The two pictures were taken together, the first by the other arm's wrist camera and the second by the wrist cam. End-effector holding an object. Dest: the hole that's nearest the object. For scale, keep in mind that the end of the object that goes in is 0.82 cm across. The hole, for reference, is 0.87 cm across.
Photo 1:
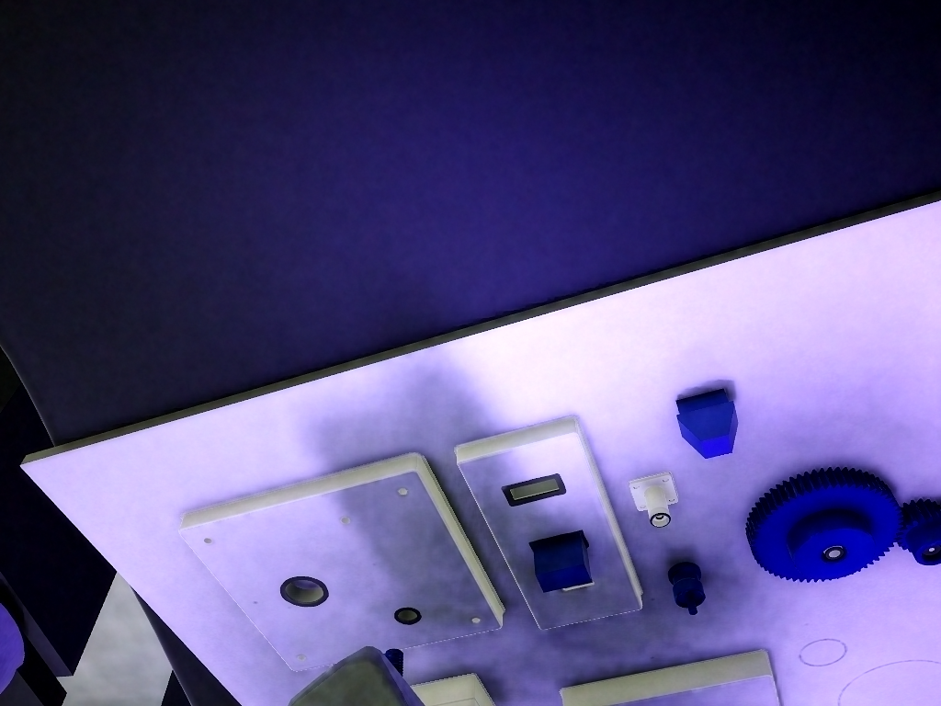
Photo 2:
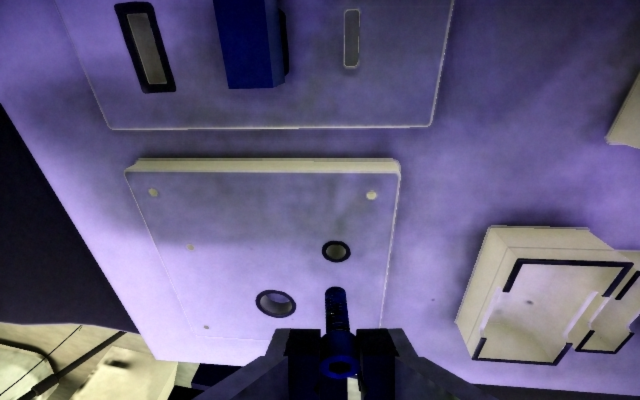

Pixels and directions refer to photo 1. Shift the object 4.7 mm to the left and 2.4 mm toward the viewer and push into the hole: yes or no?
No. That move goes the wrong way. Swing the object's rear end 4° toward the viewer, pivoting on its leading end. Move the object 4.7 mm to the right and 2.4 mm toward the viewer. Then push it straight in.
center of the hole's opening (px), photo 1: (407, 616)
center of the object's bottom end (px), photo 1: (394, 653)
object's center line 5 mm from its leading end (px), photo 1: (393, 663)
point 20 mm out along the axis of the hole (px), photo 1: (404, 654)
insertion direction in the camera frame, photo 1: [0.00, -0.60, 0.80]
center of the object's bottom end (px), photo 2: (335, 292)
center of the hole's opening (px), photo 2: (336, 251)
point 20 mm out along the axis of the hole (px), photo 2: (334, 286)
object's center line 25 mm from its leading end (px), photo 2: (339, 357)
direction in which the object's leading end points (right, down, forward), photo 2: [0.00, -0.49, 0.87]
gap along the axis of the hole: 18.1 mm
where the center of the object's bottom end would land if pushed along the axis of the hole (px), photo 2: (336, 260)
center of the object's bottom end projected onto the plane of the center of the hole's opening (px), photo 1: (397, 618)

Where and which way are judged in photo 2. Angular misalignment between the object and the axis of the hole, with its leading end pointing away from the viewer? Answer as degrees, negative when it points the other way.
0

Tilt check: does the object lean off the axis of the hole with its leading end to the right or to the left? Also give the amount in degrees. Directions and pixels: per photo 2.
left, 5°
